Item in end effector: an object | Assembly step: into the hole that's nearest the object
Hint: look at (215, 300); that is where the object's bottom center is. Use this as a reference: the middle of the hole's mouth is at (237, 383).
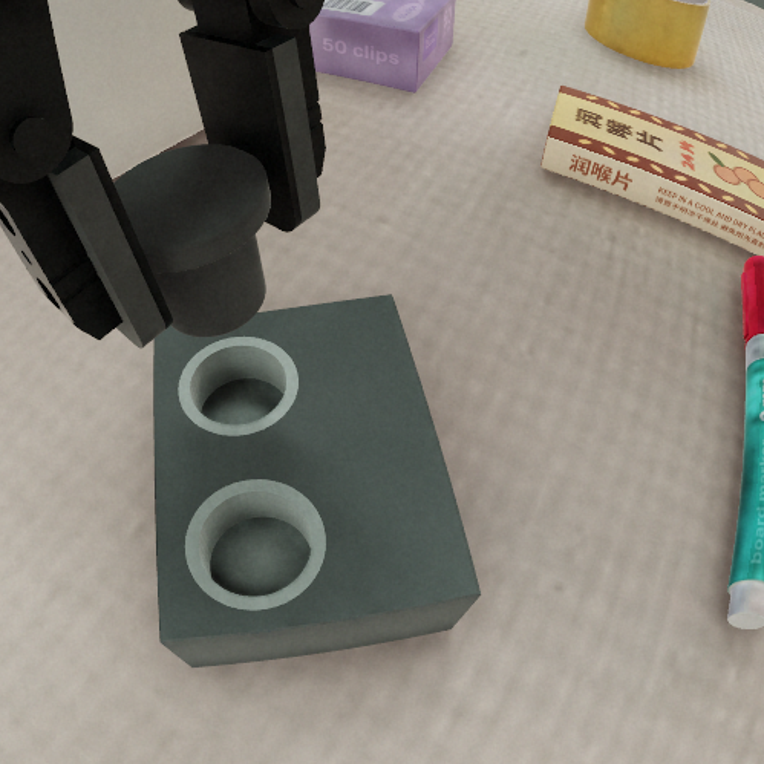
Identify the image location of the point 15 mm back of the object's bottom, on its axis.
(196, 244)
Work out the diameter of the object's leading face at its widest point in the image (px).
106
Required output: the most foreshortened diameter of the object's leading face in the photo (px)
73
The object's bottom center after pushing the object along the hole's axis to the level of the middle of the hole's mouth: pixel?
(235, 389)
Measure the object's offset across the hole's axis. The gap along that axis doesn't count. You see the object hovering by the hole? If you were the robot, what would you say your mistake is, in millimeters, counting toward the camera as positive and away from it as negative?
+1.7 mm
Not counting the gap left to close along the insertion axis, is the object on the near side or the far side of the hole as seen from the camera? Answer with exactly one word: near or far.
near
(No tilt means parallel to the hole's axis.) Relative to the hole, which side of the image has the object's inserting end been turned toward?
Right
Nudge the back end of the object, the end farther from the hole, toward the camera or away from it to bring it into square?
Toward the camera
